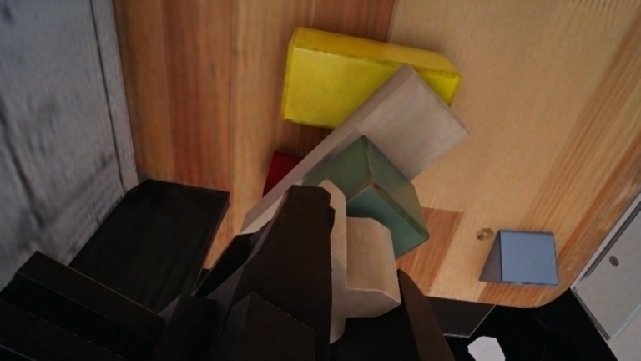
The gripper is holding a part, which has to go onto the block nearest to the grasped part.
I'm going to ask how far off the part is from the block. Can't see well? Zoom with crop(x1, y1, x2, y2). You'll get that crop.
crop(110, 10, 460, 360)
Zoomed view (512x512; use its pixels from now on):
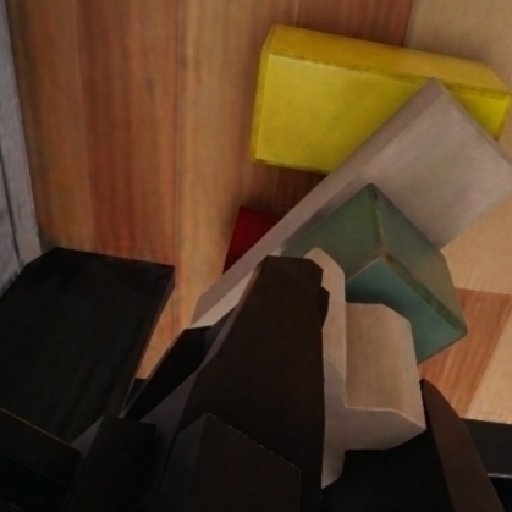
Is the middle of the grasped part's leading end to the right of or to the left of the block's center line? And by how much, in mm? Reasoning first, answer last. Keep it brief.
Leading end at [317, 321], block at [370, 333]
Gap along the axis ≈ 6.6 mm
Pushed straight on, it lands at [318, 299]
Its miss has a component of 50.4 px to the left
Scale that way ≈ 5.0 px/mm
Offset = 50.4 / 5.0 = 10.1 mm
Final answer: 10.1 mm left
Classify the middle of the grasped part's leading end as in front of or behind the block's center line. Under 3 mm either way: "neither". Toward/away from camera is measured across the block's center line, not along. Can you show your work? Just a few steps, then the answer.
Leading end at [317, 321], block at [370, 333]
Gap along the axis ≈ 6.6 mm
Pushed straight on, it lands at [318, 299]
Its miss has a component of 36.2 px toward the viewer
Scale that way ≈ 3.87 px/mm
Offset = 36.2 / 3.87 = 9.4 mm
Final answer: In front
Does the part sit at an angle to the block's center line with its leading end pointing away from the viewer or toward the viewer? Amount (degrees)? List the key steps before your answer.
Leading end at [317, 321]
10 mm back along its center line: [315, 359]
If it were straight, that would be at [317, 359]
The difference has a component of 0.8 px away from the viewer
At about 4.28 px/mm, that's 0.8 / 4.28 = 0.2 mm
Its back end leans asin(0.2 / 10) = 1° that way, so its leading end points toward the viewer
Final answer: 1° toward
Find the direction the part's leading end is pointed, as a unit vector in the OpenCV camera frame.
[0.05, -0.56, 0.83]
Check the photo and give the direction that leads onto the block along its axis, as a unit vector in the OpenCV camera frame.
[0.03, -0.54, 0.84]
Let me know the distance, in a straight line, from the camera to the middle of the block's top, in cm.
11.8 cm
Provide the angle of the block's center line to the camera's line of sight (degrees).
42
